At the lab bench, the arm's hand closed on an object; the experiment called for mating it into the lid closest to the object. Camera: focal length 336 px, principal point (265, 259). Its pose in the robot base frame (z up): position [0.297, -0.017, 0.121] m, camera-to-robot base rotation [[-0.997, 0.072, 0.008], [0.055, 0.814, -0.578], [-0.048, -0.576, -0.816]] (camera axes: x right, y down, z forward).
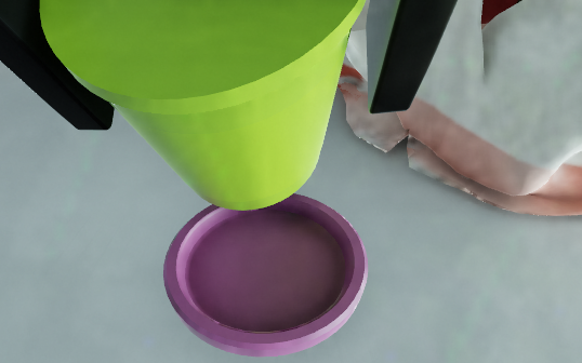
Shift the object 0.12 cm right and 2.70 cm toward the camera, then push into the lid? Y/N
No. Tilt the object's upper end 7° right and 20° away from the camera, pivoting on its bottom. Then make that move, and push it straight in.
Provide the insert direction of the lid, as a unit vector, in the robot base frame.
[0.00, 0.00, -1.00]
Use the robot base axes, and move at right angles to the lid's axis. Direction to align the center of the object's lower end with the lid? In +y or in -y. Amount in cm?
+y, 2.69 cm
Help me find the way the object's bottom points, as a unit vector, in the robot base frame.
[-0.12, -0.35, -0.93]
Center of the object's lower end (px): (249, 150)
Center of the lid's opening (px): (264, 255)
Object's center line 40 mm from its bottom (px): (200, 7)
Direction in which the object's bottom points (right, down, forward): [0.14, 0.24, 0.96]
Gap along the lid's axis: 1.13 cm
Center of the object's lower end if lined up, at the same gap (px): (261, 225)
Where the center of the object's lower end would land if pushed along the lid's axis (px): (252, 182)
